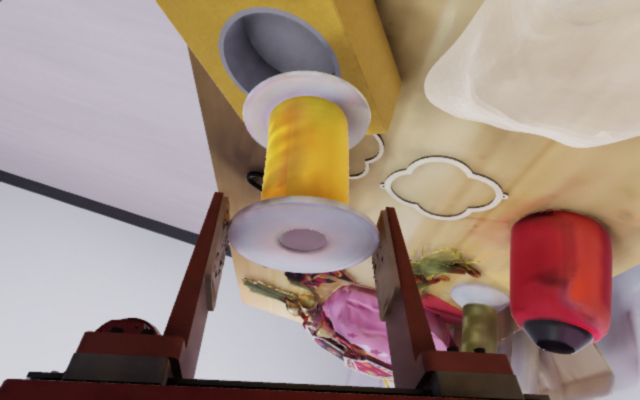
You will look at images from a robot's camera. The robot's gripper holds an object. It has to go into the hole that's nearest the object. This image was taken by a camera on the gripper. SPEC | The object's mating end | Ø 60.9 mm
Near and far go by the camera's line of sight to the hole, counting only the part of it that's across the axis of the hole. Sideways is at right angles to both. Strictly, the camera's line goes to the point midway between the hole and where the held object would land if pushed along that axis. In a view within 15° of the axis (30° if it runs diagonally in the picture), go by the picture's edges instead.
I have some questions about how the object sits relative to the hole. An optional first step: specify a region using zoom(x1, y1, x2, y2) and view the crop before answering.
zoom(190, 0, 580, 390)
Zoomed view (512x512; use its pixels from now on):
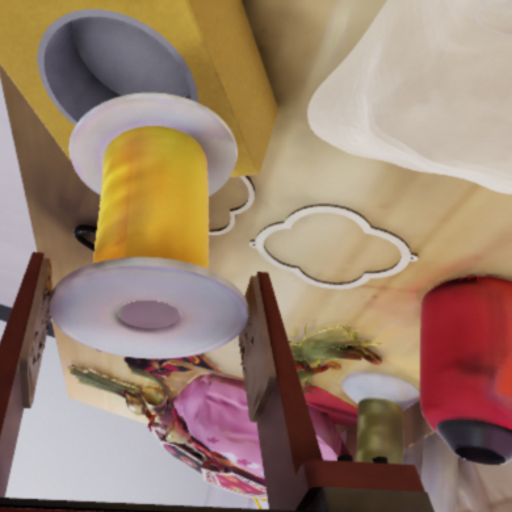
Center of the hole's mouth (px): (116, 88)
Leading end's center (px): (153, 155)
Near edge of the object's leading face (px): (186, 95)
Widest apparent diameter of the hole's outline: 160 px
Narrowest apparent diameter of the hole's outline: 113 px
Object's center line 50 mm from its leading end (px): (146, 273)
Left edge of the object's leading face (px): (71, 130)
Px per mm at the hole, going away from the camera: 1.7
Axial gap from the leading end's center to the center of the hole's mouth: 42.2 mm
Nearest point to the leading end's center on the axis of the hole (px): (78, 157)
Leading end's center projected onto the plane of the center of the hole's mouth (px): (186, 82)
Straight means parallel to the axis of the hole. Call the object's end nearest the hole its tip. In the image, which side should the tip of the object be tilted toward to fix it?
Right
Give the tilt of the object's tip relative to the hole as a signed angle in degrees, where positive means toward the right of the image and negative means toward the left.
-15°
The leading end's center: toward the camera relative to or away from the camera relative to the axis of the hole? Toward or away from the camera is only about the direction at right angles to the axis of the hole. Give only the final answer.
Toward
